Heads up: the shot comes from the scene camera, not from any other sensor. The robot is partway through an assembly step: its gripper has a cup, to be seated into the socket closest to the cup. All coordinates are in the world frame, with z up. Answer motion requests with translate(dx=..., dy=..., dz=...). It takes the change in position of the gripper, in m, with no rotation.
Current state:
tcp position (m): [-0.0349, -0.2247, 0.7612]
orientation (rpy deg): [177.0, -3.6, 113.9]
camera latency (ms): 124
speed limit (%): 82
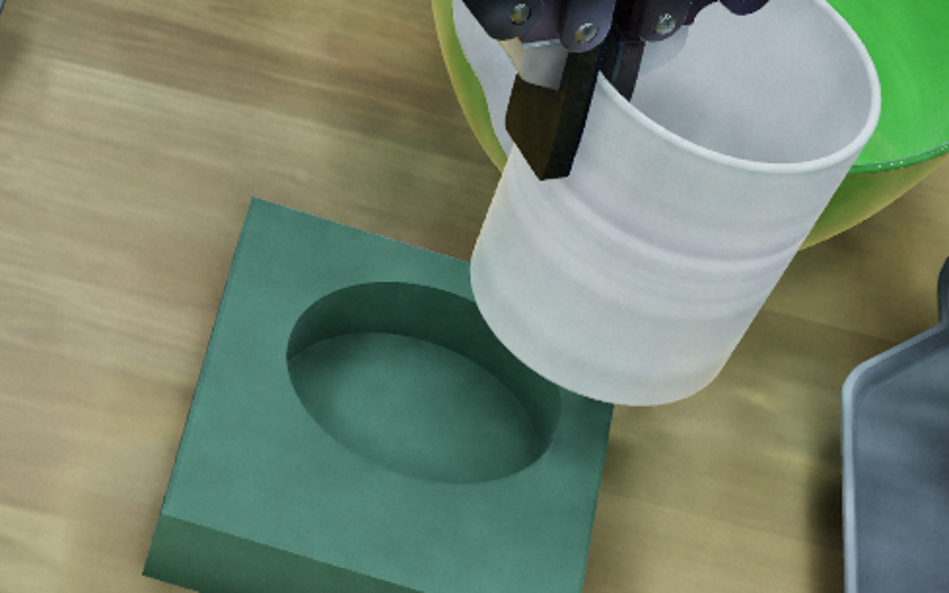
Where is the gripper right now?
[-0.0349, -0.2247, 0.7612]
